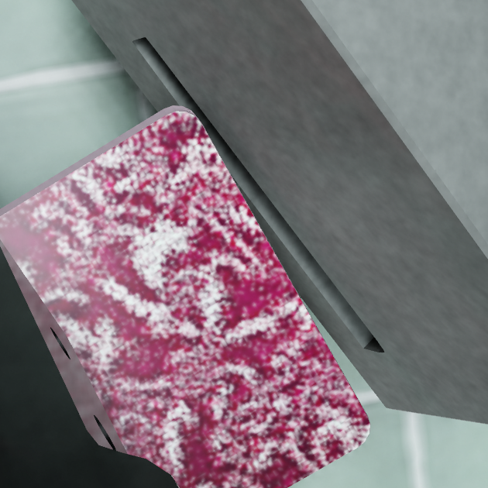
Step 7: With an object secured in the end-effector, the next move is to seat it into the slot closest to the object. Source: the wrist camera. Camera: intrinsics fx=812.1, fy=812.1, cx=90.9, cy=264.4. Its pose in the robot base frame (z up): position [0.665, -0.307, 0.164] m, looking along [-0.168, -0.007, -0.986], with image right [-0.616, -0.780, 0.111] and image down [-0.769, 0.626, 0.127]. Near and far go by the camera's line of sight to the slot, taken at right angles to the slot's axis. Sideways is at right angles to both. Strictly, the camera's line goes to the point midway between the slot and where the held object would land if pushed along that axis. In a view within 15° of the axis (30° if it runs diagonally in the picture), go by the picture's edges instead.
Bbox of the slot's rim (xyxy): [132, 42, 383, 352]
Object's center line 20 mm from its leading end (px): (169, 341)

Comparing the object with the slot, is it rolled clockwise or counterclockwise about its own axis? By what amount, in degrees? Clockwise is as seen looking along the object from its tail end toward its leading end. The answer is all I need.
Clockwise, 2 degrees

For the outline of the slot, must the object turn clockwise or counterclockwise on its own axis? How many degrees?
Counterclockwise, 2 degrees

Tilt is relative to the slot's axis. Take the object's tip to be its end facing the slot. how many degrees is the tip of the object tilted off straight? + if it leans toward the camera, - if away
+14°

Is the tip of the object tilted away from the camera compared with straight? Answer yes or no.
no

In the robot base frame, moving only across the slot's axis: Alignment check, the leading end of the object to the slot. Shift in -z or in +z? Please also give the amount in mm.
-z, 2.9 mm
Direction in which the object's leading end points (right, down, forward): [0.85, -0.52, 0.00]
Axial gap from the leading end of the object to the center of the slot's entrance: 4.9 mm
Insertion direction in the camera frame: [0.72, -0.64, 0.27]

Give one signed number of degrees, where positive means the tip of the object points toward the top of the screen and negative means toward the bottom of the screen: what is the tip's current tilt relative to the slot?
-12

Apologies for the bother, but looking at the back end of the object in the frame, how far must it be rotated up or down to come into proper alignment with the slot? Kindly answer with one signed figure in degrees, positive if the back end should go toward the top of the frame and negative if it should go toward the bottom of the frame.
-12°
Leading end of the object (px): (285, 269)

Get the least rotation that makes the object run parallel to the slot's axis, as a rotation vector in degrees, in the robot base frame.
[17, -2, 7]

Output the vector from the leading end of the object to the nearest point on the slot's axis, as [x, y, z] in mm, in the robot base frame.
[9.5, 0.8, -2.9]
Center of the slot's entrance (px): (260, 200)
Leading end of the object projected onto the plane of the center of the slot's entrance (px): (307, 248)
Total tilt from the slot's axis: 18 degrees
